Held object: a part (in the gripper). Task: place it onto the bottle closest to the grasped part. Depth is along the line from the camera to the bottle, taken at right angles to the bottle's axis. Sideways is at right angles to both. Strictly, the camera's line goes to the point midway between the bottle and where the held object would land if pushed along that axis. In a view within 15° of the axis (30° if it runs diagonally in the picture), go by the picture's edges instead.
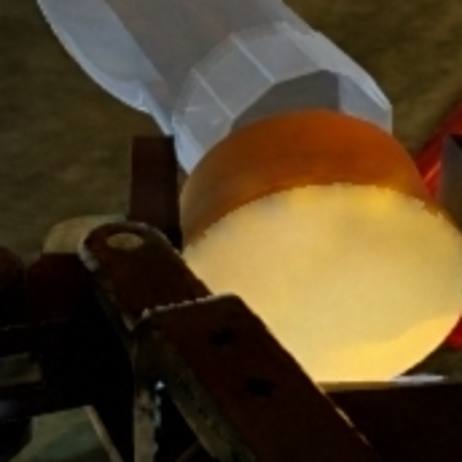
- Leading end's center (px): (301, 211)
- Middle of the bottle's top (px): (305, 156)
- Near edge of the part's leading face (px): (235, 129)
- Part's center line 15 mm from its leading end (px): (312, 268)
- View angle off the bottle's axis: 42 degrees
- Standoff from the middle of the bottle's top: 14 mm
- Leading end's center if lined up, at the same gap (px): (338, 194)
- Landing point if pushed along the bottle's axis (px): (269, 172)
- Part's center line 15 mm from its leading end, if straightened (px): (339, 258)
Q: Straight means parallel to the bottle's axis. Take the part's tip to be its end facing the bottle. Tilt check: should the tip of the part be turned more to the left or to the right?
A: left
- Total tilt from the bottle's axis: 19 degrees
